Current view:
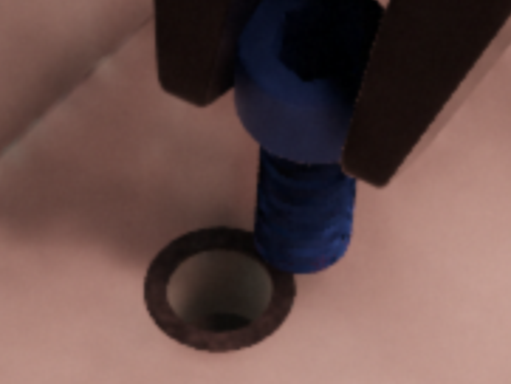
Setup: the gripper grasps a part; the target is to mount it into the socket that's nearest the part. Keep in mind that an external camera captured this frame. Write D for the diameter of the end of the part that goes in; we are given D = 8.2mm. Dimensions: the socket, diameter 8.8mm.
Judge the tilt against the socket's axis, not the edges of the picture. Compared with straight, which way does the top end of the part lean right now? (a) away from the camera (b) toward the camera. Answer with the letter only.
b
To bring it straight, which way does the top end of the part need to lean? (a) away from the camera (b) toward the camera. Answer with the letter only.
a
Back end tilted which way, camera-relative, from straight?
Toward the camera.
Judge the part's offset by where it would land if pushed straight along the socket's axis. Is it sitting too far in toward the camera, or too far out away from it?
Too far out away from it
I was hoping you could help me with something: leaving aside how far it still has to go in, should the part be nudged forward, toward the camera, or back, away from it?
forward
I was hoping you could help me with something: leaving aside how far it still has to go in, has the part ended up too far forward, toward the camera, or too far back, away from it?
back
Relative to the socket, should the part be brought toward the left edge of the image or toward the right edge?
It should be brought toward the left edge.
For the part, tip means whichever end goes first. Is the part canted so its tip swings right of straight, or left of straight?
Left
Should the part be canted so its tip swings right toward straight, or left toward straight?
Right
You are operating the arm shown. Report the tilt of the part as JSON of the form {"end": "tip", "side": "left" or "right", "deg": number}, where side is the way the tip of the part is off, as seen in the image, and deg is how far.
{"end": "tip", "side": "left", "deg": 3}
